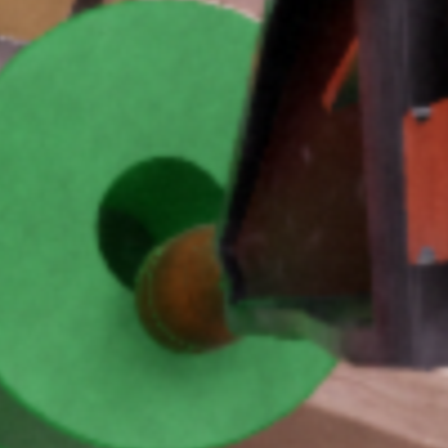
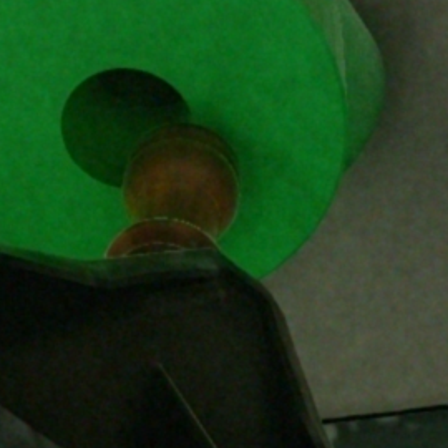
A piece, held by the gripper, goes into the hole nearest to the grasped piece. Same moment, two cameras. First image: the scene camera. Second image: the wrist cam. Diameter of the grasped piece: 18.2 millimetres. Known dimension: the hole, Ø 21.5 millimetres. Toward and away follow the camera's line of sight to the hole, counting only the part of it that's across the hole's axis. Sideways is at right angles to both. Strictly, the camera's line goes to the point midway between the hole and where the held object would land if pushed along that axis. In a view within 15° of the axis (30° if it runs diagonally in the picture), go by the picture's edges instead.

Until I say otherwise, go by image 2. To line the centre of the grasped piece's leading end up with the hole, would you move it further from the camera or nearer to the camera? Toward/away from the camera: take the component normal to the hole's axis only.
Nearer

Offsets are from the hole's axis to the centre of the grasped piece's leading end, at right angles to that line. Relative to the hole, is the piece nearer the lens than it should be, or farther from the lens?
Farther
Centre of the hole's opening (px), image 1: (165, 228)
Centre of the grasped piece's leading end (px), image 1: (191, 296)
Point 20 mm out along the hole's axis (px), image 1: (218, 194)
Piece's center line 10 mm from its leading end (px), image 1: (218, 283)
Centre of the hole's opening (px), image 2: (127, 129)
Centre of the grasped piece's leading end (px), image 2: (184, 172)
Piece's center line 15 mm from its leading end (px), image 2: (175, 220)
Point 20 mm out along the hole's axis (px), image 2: (110, 191)
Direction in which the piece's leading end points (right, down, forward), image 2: [0.18, -0.39, 0.90]
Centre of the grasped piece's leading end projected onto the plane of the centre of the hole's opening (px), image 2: (185, 166)
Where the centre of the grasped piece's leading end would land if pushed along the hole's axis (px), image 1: (186, 298)
